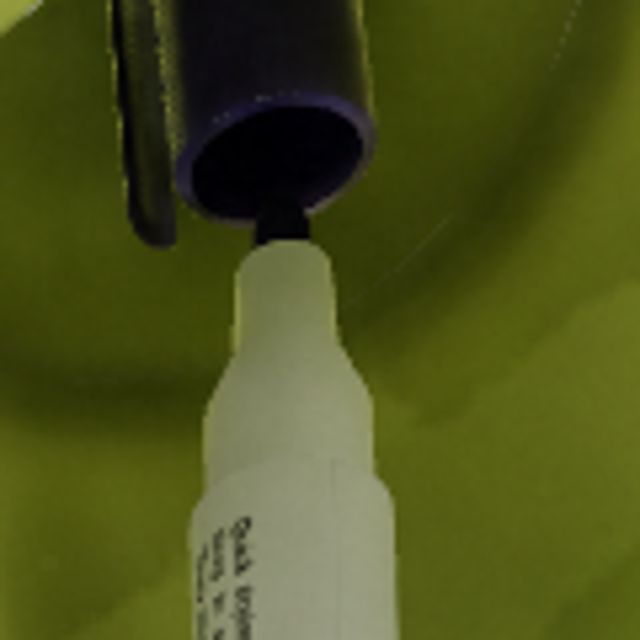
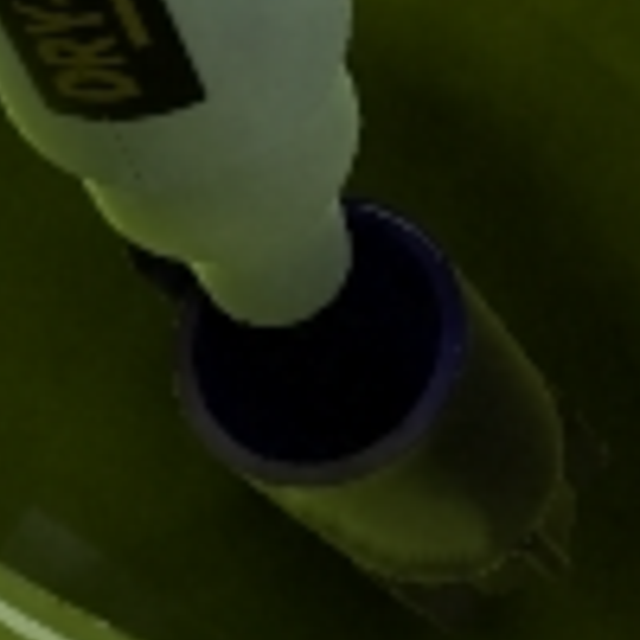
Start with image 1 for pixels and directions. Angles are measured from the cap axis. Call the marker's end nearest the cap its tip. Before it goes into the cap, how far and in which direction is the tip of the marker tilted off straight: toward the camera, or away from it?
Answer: 9° away from the camera
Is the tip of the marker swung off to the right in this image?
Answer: Yes.
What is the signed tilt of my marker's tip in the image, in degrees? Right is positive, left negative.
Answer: 5°
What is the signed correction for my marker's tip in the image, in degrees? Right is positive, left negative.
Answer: -5°
